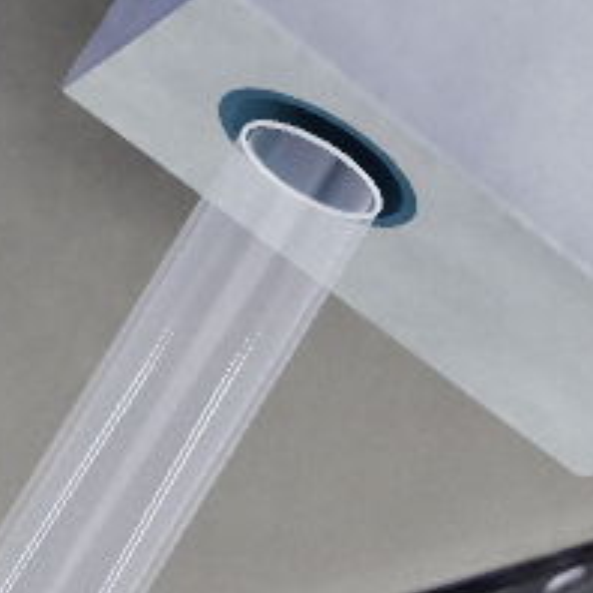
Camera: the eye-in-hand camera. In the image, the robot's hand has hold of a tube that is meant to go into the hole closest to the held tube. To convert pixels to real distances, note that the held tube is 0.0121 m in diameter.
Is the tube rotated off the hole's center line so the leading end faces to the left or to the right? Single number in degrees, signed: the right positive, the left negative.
-0.3

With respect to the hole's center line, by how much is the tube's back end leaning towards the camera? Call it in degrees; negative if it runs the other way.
-1.0

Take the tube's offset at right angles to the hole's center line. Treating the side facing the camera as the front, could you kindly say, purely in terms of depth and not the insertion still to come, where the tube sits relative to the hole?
In front of it

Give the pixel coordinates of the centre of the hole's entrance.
(316, 159)

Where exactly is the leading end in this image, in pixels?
(311, 168)

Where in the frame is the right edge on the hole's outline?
(399, 210)

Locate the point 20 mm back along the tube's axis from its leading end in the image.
(178, 387)

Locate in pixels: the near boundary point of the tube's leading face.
(327, 142)

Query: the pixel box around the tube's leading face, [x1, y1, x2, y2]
[242, 119, 382, 216]

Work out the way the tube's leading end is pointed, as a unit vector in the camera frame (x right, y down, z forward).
[0.52, -0.84, 0.16]

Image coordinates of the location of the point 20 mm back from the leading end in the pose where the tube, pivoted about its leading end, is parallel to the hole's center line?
(177, 385)

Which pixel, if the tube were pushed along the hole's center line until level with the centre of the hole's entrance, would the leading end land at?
(329, 139)
